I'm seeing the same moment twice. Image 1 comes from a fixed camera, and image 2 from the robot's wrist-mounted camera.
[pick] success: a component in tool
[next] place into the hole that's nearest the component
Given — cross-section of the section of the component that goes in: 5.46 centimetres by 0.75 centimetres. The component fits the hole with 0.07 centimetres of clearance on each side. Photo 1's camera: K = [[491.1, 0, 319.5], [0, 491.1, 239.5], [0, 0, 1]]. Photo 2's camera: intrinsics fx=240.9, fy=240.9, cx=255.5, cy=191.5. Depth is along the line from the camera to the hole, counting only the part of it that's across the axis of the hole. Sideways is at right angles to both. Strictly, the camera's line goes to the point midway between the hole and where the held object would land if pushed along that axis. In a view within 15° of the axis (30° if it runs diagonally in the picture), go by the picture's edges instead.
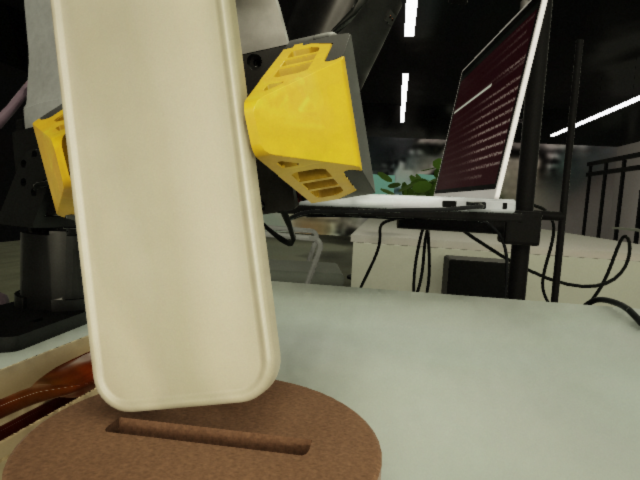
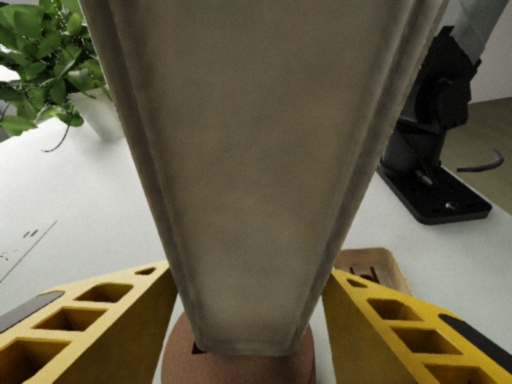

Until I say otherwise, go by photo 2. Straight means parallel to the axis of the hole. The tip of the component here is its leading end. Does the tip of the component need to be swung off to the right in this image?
Yes.
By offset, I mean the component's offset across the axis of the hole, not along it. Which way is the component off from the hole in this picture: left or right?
right
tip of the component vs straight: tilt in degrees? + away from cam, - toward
+10°
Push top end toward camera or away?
away
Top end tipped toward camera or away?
toward
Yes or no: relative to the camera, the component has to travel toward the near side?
No
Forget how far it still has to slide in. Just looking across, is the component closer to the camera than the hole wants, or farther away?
closer
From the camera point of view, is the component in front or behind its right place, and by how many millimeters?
In front, 8.6 mm
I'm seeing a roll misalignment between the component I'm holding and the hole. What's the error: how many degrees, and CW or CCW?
3° CW
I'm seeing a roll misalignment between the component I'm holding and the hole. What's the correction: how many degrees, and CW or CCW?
3° CCW
